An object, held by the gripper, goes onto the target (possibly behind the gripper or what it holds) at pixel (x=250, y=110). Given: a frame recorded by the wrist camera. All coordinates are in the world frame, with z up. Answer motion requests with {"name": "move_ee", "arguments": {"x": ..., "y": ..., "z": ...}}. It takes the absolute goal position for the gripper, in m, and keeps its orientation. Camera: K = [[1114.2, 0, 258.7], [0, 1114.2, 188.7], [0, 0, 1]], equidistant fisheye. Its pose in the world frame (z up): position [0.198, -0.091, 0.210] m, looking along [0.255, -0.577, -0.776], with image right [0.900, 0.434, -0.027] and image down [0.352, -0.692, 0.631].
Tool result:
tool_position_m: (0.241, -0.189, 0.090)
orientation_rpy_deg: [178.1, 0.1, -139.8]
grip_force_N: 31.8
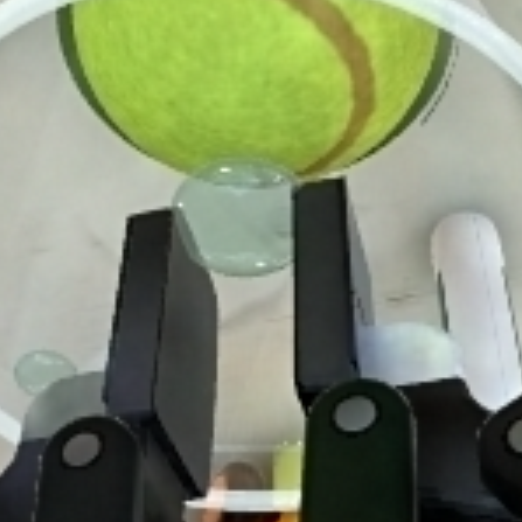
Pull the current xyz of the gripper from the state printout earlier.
(0.241, -0.189, 0.090)
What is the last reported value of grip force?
31.8 N
